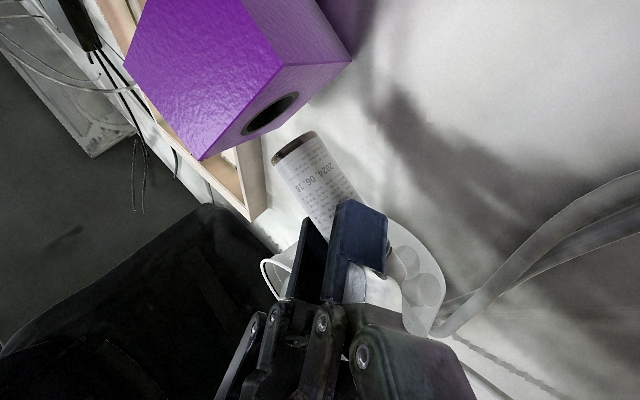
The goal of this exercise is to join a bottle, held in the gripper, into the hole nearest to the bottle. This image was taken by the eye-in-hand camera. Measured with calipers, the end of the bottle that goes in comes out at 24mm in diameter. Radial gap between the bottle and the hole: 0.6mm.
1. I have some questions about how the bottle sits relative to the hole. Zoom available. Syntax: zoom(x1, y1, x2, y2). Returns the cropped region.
zoom(170, 70, 340, 240)
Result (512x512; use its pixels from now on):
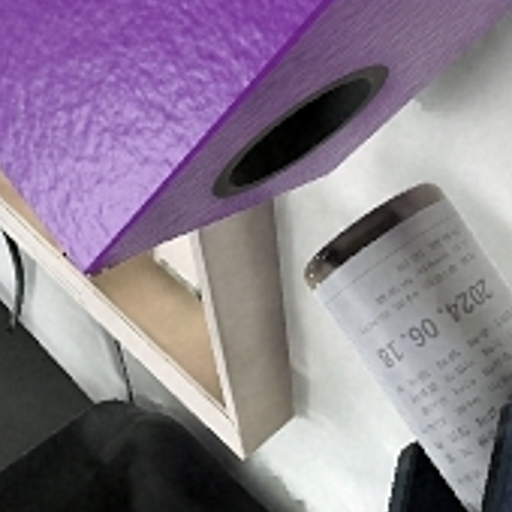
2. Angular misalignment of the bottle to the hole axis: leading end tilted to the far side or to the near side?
Far side
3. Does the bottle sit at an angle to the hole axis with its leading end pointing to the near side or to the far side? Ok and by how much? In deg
Far side, 3°
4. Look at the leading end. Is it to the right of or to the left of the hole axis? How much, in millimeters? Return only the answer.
0.0 mm
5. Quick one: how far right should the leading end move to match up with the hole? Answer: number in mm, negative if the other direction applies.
0.0
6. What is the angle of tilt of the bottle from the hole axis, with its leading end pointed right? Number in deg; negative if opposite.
1
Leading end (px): (366, 225)
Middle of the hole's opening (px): (301, 134)
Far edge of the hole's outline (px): (312, 148)
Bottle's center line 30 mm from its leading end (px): (483, 395)
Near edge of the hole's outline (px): (289, 116)
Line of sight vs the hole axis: 78°
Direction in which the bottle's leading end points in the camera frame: [-0.57, -0.82, -0.10]
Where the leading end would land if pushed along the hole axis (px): (299, 130)
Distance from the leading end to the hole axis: 2.5 mm
